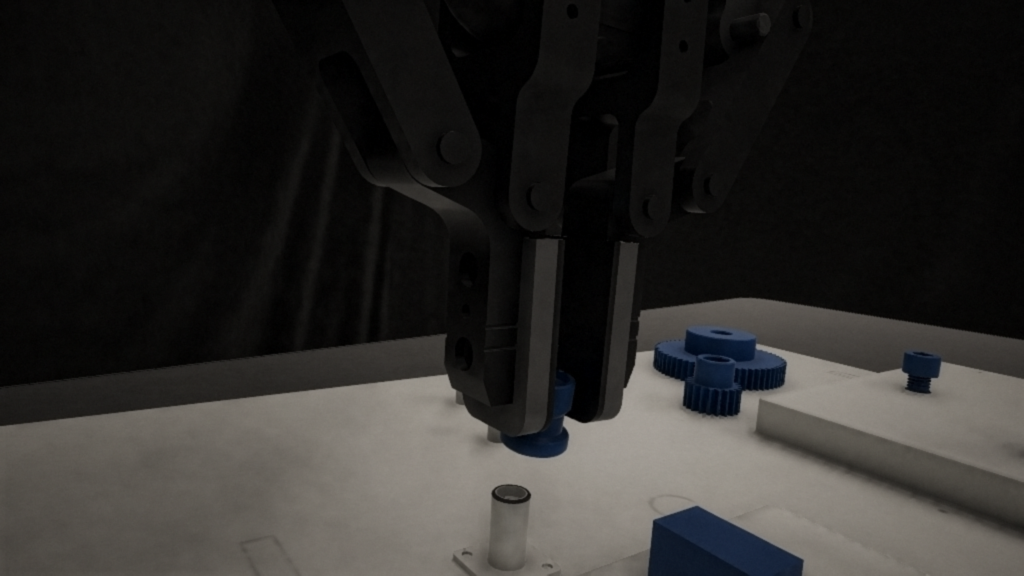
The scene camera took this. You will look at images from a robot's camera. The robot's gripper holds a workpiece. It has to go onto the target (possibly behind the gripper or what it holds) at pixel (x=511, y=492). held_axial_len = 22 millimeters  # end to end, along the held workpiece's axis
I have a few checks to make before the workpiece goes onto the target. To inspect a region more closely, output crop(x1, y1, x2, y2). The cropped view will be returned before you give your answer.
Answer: crop(460, 390, 610, 540)
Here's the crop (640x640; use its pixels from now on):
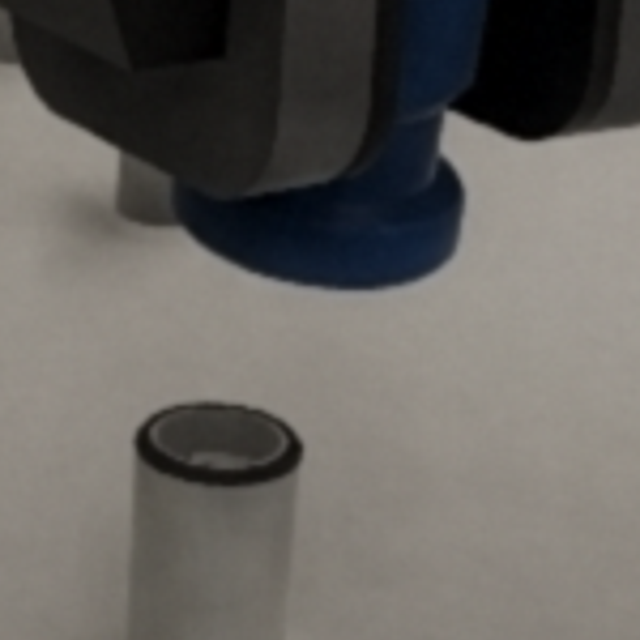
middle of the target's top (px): (218, 436)
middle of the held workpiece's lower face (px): (313, 226)
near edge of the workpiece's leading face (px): (310, 291)
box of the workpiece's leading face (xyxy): [168, 163, 457, 294]
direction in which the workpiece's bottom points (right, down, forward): [-0.13, 0.97, 0.20]
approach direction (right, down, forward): [-0.07, 0.99, 0.13]
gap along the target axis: 11.3 mm
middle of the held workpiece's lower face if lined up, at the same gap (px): (233, 218)
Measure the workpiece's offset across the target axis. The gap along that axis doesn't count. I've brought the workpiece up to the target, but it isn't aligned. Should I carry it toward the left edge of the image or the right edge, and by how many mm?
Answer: The left edge, 3.9 mm
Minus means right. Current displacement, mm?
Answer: -3.9 mm
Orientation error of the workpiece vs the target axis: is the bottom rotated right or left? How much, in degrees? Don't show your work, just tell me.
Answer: left, 4.2°
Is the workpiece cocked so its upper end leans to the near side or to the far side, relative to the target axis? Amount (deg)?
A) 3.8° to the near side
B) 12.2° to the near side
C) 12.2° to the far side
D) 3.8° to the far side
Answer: A
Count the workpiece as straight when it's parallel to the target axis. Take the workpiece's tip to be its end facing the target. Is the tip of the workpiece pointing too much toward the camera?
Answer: No
